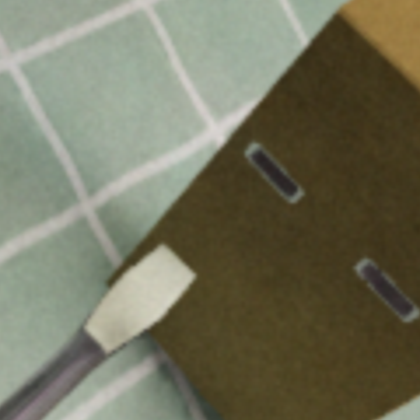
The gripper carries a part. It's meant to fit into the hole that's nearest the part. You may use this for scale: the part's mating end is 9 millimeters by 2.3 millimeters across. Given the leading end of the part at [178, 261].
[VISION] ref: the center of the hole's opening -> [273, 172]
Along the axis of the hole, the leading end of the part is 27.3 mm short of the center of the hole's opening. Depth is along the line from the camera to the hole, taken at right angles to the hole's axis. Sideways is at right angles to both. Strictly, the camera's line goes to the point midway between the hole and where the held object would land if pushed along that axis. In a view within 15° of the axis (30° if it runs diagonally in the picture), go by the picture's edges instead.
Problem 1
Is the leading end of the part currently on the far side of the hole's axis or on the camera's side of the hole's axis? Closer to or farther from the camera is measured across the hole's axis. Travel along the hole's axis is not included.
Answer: Far side

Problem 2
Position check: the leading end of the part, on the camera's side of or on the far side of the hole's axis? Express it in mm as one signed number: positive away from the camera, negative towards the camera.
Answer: 2.9

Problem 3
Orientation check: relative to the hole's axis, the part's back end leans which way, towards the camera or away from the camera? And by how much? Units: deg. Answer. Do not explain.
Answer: Towards, 6°

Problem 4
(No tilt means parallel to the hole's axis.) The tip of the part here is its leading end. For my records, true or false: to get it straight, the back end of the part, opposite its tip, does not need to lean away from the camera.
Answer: False

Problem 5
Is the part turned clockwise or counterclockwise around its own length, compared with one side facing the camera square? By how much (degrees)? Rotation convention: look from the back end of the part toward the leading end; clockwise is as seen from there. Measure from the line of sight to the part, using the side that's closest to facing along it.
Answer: Counterclockwise, 4°

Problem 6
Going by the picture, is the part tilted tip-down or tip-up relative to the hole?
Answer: tip-up

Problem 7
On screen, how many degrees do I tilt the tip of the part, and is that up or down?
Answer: 4°, down

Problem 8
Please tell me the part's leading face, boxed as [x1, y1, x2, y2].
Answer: [160, 243, 196, 278]

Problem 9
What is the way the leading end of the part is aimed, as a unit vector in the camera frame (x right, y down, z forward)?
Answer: [0.64, -0.40, 0.66]

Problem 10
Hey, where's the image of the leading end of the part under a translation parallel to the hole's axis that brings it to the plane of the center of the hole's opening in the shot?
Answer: [271, 187]

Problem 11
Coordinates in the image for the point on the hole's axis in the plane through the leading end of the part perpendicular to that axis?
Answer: [180, 246]

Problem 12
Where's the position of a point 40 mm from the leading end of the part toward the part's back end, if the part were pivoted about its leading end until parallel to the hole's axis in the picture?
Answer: [10, 395]
